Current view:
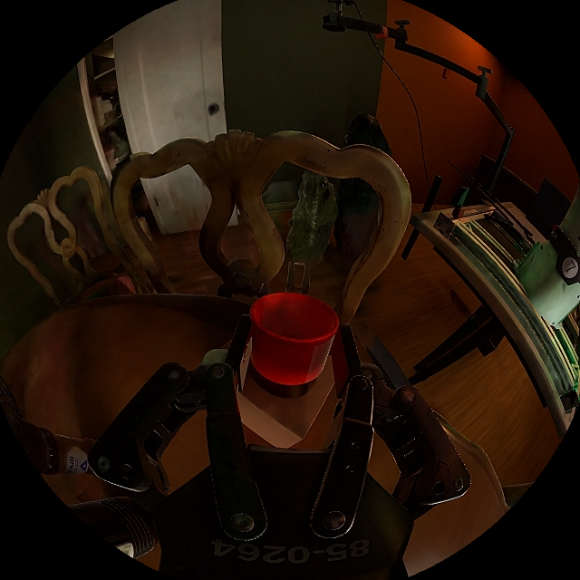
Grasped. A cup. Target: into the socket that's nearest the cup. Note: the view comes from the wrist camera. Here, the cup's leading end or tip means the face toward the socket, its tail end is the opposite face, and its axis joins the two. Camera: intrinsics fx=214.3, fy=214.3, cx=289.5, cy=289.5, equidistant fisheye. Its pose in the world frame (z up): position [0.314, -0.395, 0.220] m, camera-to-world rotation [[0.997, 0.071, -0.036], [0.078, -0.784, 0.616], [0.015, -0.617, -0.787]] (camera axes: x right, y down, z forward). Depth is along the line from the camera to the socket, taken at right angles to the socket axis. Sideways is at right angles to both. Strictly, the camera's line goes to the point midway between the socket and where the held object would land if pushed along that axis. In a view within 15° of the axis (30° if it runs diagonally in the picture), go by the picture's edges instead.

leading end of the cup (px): (287, 357)
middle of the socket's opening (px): (283, 365)
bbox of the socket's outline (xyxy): [247, 336, 316, 398]
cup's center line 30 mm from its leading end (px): (293, 320)
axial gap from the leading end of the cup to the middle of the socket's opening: 7.8 mm
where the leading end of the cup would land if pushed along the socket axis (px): (284, 363)
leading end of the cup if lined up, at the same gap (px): (287, 358)
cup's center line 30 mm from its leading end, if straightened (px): (305, 327)
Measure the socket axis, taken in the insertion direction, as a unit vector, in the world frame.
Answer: [-0.31, -0.30, -0.90]
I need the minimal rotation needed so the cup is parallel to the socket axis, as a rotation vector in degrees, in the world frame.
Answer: [8, 12, -7]
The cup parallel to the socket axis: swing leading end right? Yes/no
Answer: no
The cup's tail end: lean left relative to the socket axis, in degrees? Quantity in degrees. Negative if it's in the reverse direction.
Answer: 16
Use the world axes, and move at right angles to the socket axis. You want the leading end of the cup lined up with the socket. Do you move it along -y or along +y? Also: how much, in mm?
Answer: -y, 1.3 mm
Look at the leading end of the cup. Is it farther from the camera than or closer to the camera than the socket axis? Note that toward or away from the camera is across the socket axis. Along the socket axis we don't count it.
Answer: farther
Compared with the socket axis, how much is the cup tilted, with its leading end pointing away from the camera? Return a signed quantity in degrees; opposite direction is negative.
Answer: -3
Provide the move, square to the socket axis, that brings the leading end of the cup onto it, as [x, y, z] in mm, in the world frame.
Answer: [-0.2, -1.3, 0.5]
